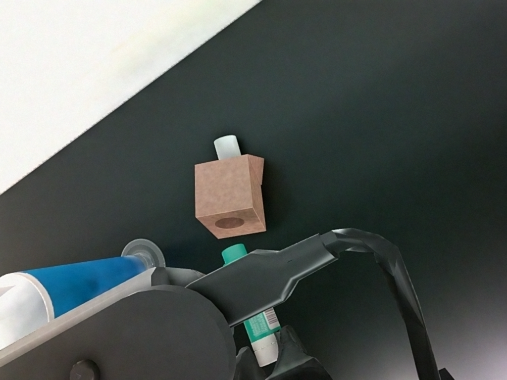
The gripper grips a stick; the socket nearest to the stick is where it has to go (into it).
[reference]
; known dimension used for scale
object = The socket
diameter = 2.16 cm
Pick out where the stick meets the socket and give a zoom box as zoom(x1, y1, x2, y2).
zoom(140, 160, 340, 360)
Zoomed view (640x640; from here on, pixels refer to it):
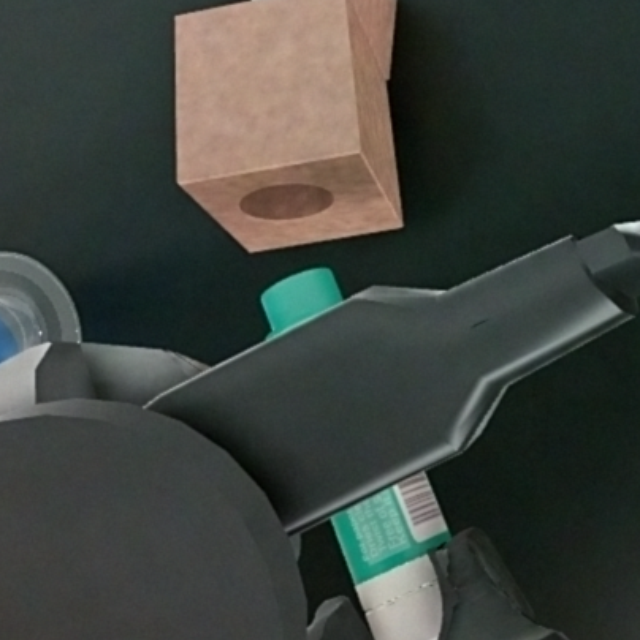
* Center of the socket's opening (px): (287, 202)
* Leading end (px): (296, 285)
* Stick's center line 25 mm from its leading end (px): (342, 403)
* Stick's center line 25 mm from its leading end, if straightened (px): (304, 411)
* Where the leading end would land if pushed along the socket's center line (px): (289, 175)
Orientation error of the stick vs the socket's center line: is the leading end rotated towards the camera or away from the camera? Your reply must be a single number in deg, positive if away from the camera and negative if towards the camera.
-1
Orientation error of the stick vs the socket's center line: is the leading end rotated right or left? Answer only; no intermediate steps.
Left
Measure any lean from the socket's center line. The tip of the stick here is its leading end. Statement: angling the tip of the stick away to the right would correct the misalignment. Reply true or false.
true
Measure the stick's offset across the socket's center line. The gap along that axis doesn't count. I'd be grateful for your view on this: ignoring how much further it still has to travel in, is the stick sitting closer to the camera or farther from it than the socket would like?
closer
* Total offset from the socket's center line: 15.2 mm
